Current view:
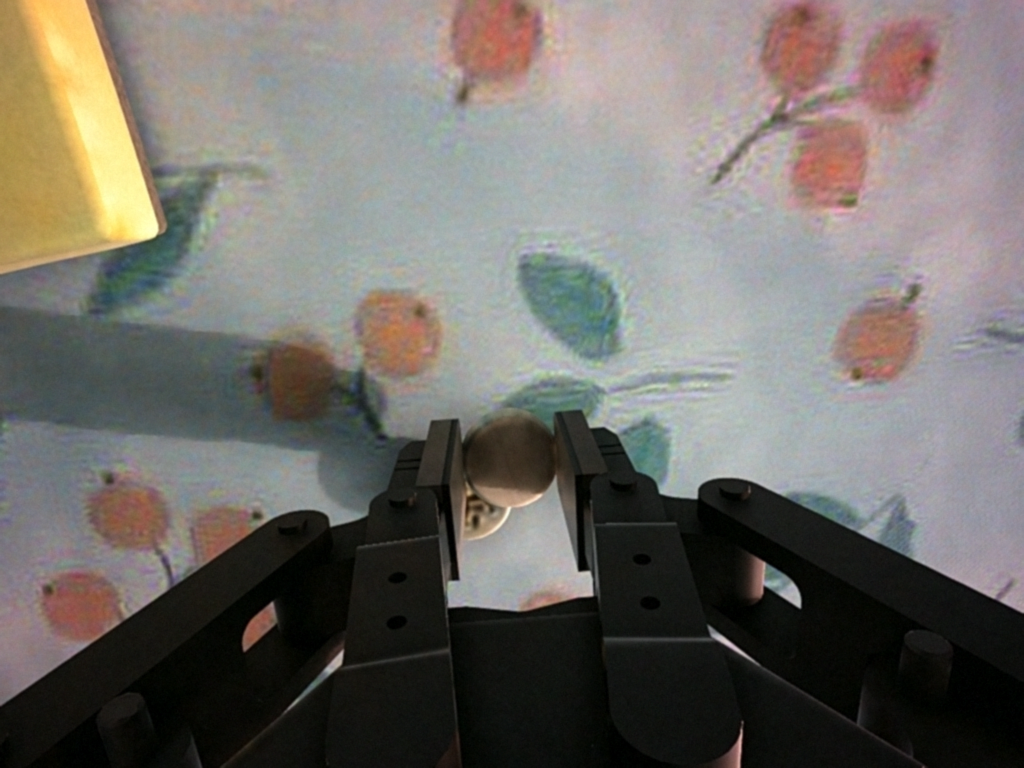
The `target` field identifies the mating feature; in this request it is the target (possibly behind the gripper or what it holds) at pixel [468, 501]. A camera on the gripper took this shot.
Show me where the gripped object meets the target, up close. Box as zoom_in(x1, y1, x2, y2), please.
zoom_in(370, 310, 690, 630)
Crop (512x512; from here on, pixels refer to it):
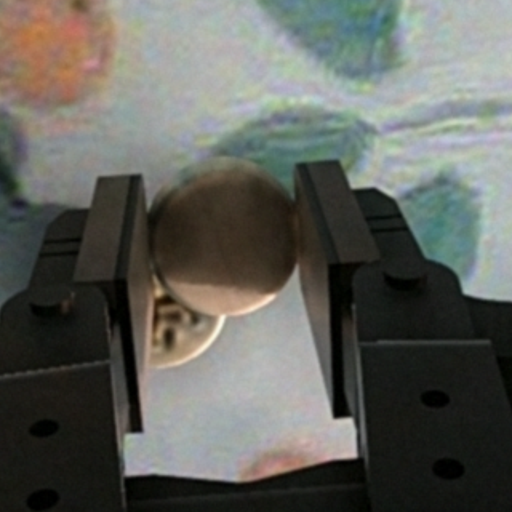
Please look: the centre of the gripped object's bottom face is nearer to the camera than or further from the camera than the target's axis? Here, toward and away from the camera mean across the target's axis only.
nearer
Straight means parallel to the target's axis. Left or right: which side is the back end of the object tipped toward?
Left
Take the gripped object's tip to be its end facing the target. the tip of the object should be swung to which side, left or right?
left
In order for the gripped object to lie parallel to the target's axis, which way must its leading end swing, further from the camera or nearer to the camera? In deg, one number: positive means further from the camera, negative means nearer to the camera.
-5
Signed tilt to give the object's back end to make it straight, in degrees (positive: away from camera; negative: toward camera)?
+5°
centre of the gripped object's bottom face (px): (222, 226)
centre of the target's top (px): (157, 306)
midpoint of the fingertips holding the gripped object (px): (224, 243)
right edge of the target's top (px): (227, 295)
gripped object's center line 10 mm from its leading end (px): (223, 244)
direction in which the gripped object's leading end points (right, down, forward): [-0.02, -0.17, 0.98]
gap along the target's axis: 2.7 mm
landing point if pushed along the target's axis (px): (221, 220)
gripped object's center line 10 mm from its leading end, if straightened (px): (228, 249)
